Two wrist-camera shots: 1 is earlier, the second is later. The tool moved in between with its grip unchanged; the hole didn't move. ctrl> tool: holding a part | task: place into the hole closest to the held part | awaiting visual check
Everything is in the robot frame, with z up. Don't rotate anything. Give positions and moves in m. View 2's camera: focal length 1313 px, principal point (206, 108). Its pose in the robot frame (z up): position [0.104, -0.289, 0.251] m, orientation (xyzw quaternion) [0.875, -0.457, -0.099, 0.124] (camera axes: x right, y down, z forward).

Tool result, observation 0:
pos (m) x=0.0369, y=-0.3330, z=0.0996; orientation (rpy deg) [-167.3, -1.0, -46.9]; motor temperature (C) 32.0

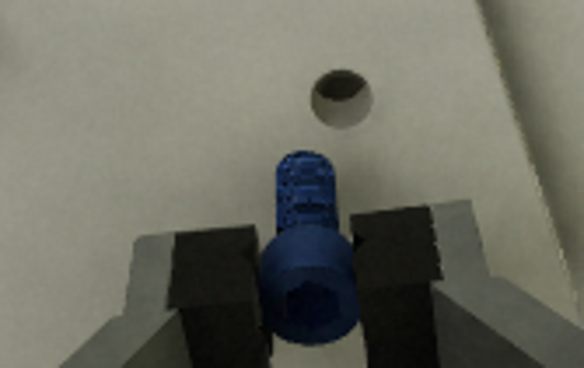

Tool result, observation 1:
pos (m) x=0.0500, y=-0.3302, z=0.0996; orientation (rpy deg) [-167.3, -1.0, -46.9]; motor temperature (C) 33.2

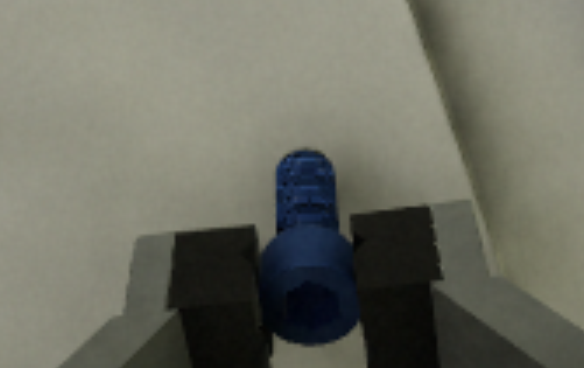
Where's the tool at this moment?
x=0.0500, y=-0.3302, z=0.0996
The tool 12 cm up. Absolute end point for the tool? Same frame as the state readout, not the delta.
x=0.0500, y=-0.3302, z=0.2196
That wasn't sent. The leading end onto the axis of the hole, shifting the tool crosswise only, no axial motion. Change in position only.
x=-0.0055, y=-0.0043, z=0.0000
